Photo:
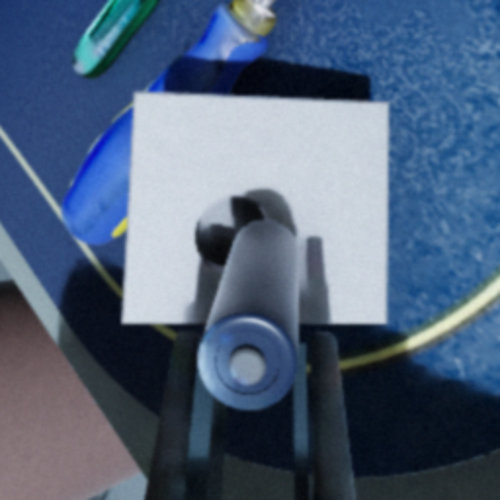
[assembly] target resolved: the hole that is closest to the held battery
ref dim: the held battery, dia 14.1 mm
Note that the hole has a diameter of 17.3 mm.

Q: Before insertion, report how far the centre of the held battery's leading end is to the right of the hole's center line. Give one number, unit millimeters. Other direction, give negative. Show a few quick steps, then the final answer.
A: Leading end at (265, 251), hole at (234, 235)
Gap along the axis ≈ 6.4 mm
Pushed straight in, it lands at (261, 247)
Its miss has a component of 26.9 px to the right
Scale that way ≈ 4.51 px/mm
Offset = 26.9 / 4.51 = 6.0 mm
Final answer: 6.0
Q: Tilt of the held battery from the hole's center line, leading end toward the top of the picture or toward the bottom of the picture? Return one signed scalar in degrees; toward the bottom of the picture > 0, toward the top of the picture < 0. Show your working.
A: Leading end at (265, 251)
50 mm back along its center line: (246, 366)
If it were straight, that would be at (317, 308)
The difference has a component of 59.2 px toward the bottom of the picture
At about 7.54 px/mm, that's 59.2 / 7.54 = 7.9 mm
Its rear end leans asin(7.9 / 50) = 9° that way, so its leading end points toward the top of the picture
Final answer: -9
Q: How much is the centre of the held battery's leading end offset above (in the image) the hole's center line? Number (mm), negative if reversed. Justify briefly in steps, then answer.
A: Leading end at (265, 251), hole at (234, 235)
Gap along the axis ≈ 6.4 mm
Pushed straight in, it lands at (261, 247)
Its miss has a component of 12.0 px toward the bottom of the picture
Scale that way ≈ 4.64 px/mm
Offset = 12.0 / 4.64 = 2.6 mm
Final answer: -2.6
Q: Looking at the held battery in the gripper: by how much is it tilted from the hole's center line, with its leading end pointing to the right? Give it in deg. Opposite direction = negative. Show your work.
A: Leading end at (265, 251)
50 mm back along its center line: (246, 366)
If it were straight, that would be at (317, 308)
The difference has a component of 70.1 px to the left
At about 7.18 px/mm, that's 70.1 / 7.18 = 9.8 mm
Its rear end leans asin(9.8 / 50) = 11° that way, so its leading end points to the right
Final answer: 11
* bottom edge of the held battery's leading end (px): (265, 284)
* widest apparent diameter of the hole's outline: 80 px
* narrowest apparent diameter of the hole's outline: 78 px
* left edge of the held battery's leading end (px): (232, 250)
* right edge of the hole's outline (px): (273, 235)
